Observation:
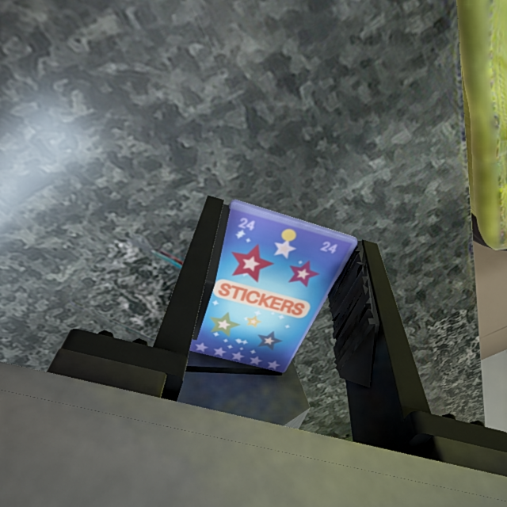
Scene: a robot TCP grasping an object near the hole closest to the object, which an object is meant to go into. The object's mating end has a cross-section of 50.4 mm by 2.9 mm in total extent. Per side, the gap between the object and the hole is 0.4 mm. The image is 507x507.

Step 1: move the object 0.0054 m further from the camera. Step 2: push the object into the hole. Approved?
No. That move goes the wrong way. Tilt the object's back end 5 degrees further from the camera, pivoting on its leading end. Turn it 15 degrees anticlockwise, as seen from its back end. Move the object 0.0054 m nearer to the camera. Then push it straight in.

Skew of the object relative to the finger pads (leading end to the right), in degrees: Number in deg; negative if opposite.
0
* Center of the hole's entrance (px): (233, 370)
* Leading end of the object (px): (236, 360)
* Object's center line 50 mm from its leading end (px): (267, 287)
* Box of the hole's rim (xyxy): [180, 365, 282, 375]
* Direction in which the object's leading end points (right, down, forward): [-0.28, 0.77, 0.58]
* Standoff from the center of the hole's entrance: 0.0016 m
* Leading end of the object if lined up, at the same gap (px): (234, 368)
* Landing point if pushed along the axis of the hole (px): (235, 363)
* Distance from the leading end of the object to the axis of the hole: 0.0054 m
